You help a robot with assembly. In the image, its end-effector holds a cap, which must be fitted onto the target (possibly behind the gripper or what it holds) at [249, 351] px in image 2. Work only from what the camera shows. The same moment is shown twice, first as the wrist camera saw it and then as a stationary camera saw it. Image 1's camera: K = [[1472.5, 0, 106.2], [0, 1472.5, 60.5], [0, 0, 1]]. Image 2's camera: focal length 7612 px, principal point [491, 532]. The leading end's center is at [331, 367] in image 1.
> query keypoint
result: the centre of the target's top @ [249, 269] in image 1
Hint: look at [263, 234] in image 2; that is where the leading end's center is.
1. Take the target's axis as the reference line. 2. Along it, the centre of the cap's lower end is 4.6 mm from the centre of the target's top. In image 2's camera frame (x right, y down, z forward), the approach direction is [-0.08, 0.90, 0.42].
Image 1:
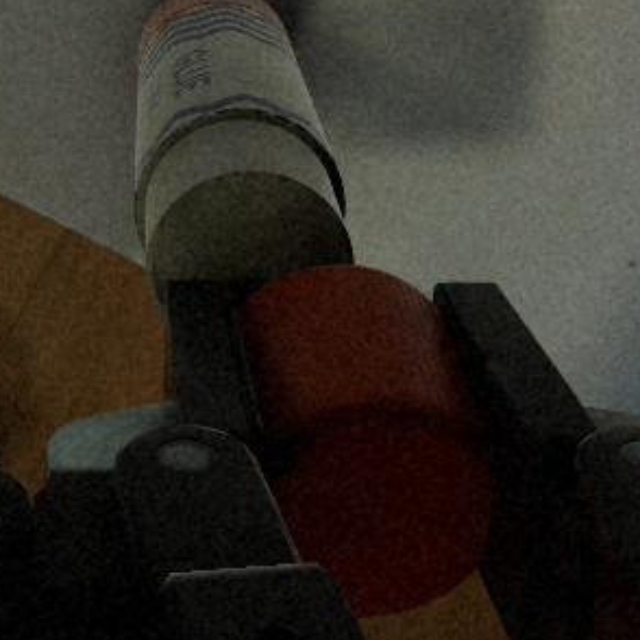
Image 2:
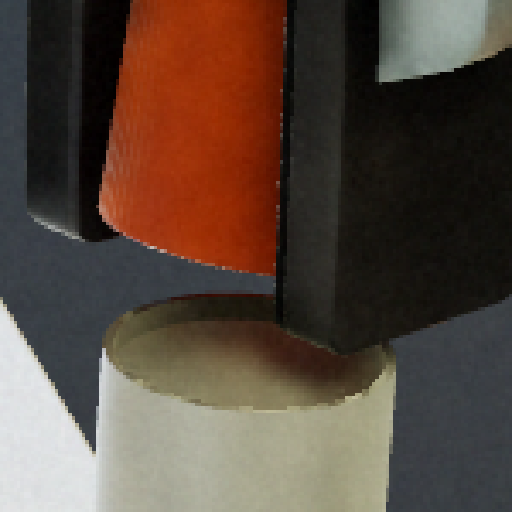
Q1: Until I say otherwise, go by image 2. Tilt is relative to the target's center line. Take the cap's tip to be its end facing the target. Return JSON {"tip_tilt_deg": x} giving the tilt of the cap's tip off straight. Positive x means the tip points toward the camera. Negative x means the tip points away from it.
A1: {"tip_tilt_deg": 9}
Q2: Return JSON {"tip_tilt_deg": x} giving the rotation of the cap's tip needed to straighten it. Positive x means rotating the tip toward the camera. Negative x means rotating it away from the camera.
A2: {"tip_tilt_deg": -9}
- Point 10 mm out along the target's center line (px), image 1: [255, 306]
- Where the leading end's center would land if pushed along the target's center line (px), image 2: [259, 286]
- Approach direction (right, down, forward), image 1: [0.03, -0.25, 0.97]
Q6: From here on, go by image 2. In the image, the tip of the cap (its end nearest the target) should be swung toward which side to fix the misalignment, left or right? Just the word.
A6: right
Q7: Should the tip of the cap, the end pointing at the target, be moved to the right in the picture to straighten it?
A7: Yes
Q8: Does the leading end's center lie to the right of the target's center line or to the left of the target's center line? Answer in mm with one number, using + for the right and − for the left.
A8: 0
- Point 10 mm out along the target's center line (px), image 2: [258, 236]
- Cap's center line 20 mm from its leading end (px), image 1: [363, 488]
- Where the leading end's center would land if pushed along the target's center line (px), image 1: [326, 349]
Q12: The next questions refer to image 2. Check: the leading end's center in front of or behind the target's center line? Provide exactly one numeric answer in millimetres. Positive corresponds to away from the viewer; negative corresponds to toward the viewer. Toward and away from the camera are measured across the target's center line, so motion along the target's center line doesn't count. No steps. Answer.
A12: 13
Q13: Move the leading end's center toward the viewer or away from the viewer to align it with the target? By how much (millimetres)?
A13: Toward, 13 mm
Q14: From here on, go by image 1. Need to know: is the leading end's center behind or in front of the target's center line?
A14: Behind
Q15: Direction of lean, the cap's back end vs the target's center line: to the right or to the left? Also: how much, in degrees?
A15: Right, 1°
